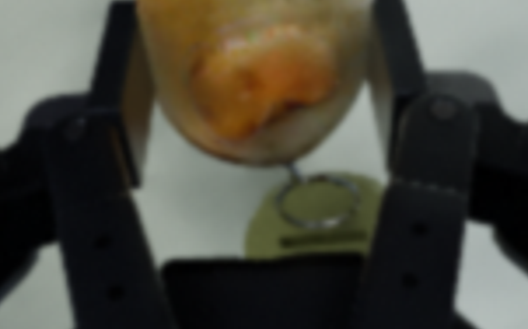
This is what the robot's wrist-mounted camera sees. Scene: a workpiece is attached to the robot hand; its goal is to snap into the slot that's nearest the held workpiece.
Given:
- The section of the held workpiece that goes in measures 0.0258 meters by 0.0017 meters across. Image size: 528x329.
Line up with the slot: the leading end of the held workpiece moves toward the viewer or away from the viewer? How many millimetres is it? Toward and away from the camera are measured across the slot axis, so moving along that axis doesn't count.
Toward, 2.4 mm

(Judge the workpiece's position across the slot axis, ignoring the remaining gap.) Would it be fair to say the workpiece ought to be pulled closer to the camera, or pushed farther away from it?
pulled

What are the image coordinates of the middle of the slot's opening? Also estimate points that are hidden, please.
[322, 239]

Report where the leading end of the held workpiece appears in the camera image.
[320, 226]

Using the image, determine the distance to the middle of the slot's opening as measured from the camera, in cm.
22.2 cm

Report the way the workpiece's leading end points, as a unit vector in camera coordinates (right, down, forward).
[0.15, 0.62, 0.77]

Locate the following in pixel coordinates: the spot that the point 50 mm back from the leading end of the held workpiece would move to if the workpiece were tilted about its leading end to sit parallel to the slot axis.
[304, 122]

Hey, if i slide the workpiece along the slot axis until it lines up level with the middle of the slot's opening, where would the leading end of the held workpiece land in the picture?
[322, 233]
